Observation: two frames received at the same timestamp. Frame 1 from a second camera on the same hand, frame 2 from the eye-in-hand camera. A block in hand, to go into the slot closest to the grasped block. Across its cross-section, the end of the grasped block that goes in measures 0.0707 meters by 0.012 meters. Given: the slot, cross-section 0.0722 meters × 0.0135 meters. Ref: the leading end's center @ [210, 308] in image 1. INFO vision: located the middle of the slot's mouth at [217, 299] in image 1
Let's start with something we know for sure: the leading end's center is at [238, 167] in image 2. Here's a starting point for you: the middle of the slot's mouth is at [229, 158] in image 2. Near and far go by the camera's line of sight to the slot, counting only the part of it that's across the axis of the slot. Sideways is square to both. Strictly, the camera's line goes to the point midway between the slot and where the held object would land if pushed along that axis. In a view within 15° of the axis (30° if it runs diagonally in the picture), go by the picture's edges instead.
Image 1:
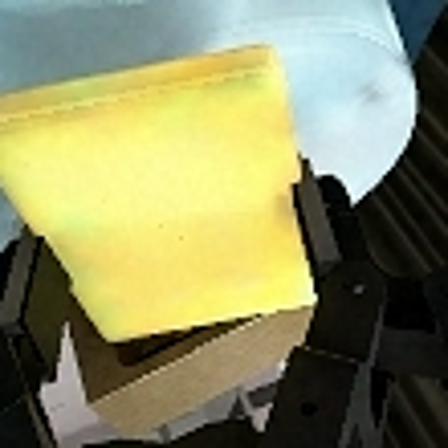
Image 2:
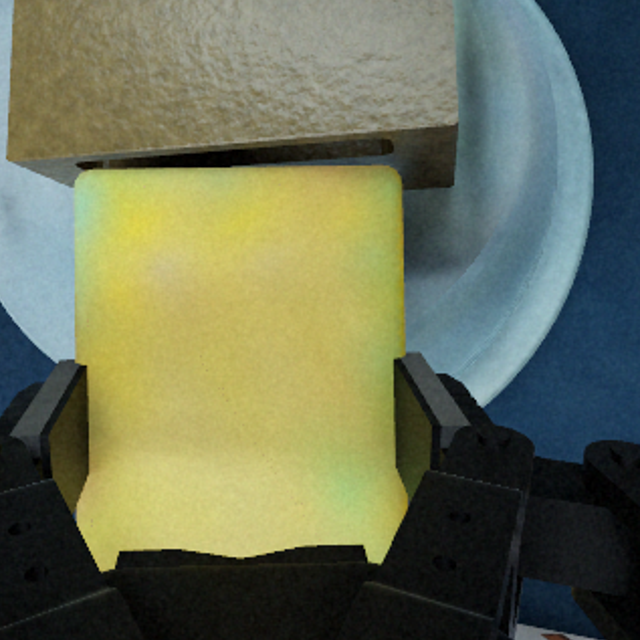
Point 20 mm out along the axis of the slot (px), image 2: [229, 247]
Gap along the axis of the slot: 3.0 mm
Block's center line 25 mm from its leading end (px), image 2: [240, 282]
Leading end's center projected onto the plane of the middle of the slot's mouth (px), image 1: [212, 311]
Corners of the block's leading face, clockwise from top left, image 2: [76, 166], [400, 163], [388, 169], [88, 172]
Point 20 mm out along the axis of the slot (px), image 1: [206, 276]
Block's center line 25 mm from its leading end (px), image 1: [194, 268]

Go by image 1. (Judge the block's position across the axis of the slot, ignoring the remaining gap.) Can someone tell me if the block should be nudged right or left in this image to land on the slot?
It should be nudged right.

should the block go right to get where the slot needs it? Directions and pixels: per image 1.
yes

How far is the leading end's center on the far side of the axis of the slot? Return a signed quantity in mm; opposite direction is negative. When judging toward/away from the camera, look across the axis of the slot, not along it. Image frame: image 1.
-2.6

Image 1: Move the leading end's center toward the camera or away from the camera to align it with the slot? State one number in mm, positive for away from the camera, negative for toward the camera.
2.6
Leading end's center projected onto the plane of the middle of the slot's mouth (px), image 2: [238, 154]
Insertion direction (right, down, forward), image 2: [-0.01, -0.99, 0.14]

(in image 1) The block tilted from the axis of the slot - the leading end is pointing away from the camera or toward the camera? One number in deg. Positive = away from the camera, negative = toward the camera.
-7

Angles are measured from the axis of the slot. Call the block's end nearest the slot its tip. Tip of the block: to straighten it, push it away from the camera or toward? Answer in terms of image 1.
Away

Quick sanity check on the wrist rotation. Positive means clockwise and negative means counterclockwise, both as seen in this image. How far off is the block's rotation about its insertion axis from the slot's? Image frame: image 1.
16°

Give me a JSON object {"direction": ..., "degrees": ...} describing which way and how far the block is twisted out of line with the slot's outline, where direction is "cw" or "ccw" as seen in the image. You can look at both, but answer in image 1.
{"direction": "cw", "degrees": 16}

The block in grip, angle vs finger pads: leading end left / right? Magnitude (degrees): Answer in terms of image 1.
Left, 1 deg

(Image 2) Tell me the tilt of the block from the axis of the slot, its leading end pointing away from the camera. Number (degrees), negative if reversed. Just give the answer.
-8

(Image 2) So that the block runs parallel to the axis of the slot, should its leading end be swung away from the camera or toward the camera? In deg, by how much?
Away, 8 deg
